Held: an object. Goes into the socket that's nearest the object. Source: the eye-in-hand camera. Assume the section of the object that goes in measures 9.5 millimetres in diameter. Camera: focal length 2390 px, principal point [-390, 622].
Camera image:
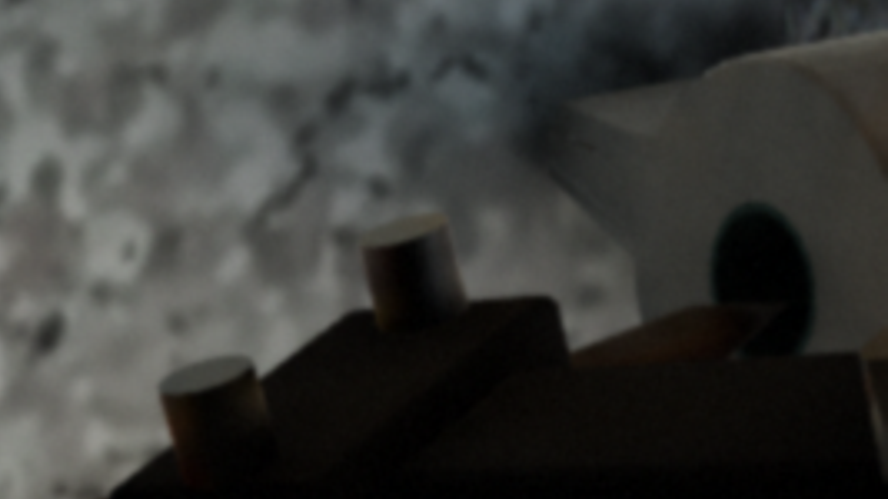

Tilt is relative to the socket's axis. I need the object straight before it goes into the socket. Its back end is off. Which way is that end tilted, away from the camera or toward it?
Away from the camera.

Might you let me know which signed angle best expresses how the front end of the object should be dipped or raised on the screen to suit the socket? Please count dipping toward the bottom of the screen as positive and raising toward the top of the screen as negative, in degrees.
+10°

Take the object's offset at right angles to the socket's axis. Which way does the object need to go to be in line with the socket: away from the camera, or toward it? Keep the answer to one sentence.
It needs to go away from the camera.

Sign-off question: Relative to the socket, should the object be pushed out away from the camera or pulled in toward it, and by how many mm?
Out away from the camera, 5 mm

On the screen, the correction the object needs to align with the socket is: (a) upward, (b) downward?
(a) upward
